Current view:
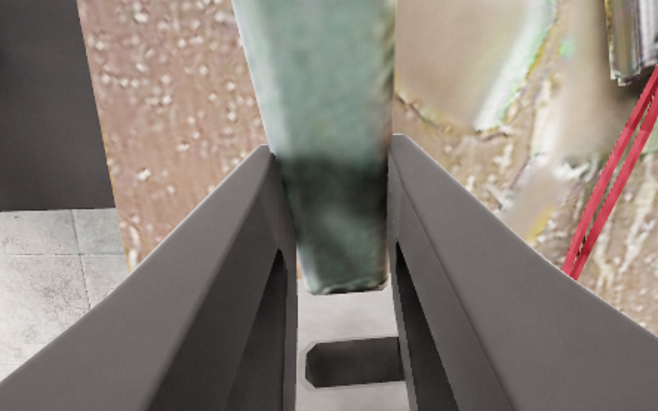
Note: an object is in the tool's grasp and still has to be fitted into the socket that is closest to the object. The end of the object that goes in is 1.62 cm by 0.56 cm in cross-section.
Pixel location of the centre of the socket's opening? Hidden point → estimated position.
(358, 360)
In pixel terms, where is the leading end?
(347, 281)
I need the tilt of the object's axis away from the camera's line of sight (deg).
34
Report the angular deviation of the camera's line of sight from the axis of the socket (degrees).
38
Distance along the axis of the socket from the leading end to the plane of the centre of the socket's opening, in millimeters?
15 mm
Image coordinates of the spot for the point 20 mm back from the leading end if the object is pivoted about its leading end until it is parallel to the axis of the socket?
(337, 192)
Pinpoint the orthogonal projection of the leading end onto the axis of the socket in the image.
(352, 308)
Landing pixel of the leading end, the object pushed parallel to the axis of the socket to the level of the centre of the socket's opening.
(352, 333)
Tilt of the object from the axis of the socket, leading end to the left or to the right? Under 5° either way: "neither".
neither
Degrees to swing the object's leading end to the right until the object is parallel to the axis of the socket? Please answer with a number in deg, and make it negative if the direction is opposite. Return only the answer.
0
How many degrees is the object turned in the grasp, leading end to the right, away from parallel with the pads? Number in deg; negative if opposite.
0
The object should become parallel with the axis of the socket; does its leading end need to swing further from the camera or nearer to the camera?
nearer
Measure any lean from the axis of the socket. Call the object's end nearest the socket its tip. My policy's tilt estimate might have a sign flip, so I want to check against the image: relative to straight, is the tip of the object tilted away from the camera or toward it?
The tip is tilted away from the camera.
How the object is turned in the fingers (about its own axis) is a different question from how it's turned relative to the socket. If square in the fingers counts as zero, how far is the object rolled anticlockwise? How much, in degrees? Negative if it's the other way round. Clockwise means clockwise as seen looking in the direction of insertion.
1
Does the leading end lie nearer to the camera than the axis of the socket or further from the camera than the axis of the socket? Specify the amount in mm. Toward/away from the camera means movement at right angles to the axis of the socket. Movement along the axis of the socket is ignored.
7 mm further
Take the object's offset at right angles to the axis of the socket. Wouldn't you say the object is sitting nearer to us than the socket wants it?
No
